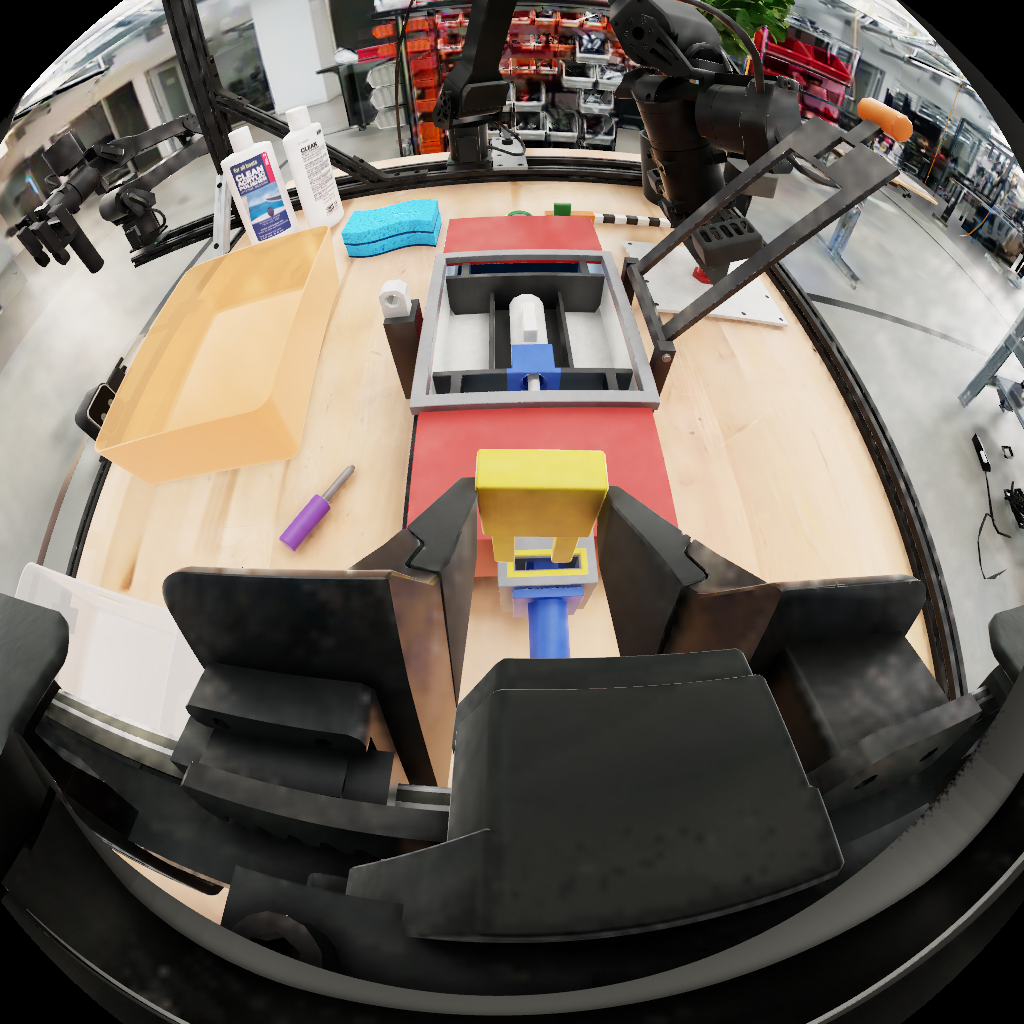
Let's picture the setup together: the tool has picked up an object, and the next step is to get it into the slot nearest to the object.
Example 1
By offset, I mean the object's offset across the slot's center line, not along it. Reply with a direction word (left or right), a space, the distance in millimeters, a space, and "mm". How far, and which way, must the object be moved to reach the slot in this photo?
right 5.7 mm

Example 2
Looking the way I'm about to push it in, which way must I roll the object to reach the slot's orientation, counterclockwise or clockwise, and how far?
Counterclockwise, 2.3°.

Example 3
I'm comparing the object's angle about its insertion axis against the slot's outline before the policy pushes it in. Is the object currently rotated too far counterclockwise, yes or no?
No.

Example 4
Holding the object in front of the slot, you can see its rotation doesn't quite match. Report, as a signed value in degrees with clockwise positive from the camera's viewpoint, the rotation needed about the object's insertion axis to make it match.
-2.3 degrees

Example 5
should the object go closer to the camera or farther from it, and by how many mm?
farther from the camera, 11.1 mm

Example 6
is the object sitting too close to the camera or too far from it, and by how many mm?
too close to the camera, 11.1 mm
